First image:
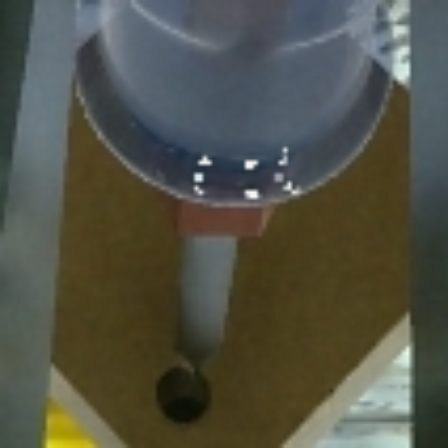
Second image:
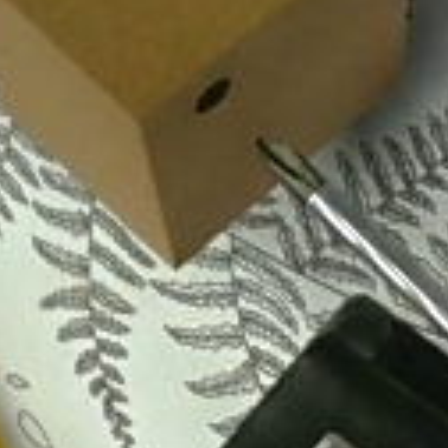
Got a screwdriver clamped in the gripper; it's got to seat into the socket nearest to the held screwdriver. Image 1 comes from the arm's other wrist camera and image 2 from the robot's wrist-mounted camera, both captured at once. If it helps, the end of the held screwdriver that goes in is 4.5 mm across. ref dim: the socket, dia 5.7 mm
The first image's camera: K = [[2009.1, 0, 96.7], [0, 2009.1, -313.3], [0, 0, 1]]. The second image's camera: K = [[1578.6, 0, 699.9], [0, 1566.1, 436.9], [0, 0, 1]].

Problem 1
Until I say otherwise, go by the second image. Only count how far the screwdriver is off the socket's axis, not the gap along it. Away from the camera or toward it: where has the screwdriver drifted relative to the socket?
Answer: Away from it
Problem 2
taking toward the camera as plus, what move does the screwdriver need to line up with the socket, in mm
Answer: +2 mm
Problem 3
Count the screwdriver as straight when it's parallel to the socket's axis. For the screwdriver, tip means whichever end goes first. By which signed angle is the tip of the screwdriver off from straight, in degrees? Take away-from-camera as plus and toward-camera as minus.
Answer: -4°
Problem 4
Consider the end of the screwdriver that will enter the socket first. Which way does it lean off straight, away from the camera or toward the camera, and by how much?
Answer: Toward the camera, 4°
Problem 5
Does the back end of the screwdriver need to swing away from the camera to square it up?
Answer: No
